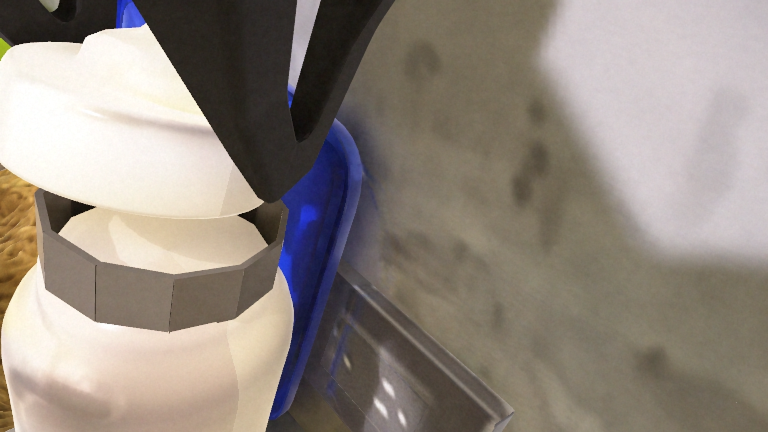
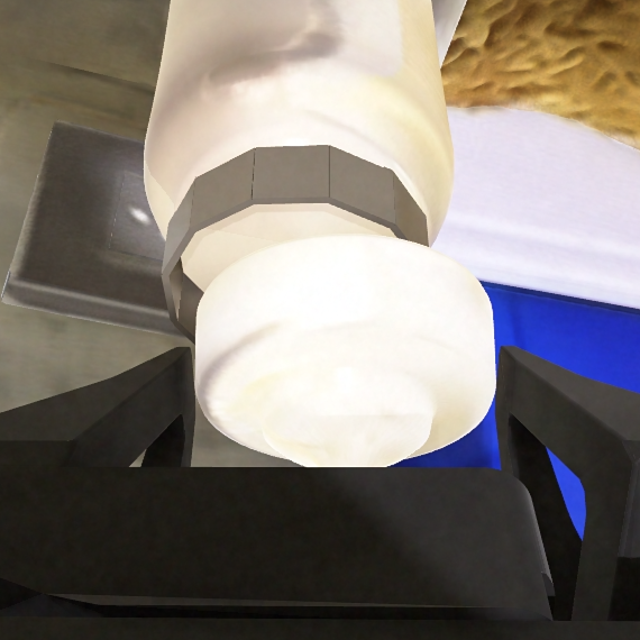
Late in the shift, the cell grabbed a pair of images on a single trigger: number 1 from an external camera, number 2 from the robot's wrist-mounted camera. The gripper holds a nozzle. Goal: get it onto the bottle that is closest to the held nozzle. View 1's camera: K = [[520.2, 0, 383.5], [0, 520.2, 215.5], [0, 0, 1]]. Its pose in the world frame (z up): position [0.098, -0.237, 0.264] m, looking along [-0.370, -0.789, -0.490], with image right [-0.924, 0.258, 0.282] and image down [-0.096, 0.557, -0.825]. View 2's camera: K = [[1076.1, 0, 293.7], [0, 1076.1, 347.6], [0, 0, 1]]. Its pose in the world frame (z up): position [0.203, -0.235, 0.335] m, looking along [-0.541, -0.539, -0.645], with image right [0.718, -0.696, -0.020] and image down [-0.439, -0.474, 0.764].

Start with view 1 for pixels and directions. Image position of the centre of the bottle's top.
(173, 201)
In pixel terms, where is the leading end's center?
(146, 161)
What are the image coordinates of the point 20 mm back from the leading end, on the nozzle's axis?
(167, 72)
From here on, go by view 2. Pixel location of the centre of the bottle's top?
(296, 297)
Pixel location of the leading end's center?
(344, 320)
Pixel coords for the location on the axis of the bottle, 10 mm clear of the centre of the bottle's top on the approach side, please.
(295, 338)
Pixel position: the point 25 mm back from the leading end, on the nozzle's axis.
(346, 447)
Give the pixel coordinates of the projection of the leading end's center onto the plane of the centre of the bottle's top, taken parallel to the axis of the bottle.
(344, 298)
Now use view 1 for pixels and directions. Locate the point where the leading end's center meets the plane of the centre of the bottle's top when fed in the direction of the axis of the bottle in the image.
(145, 183)
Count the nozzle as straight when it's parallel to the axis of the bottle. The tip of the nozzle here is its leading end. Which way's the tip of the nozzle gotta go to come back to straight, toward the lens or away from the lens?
Away
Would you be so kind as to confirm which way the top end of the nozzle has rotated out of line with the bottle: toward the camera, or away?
Away
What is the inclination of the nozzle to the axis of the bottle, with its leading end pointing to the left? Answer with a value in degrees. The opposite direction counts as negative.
8
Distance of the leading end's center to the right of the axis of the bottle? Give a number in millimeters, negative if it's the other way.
-6.1
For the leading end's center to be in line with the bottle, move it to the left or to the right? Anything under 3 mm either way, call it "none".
right
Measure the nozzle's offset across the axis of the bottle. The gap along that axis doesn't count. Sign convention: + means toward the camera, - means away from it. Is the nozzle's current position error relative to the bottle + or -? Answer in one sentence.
The error is -.
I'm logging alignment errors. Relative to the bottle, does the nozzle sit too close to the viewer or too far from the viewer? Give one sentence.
It sits too far from the viewer.
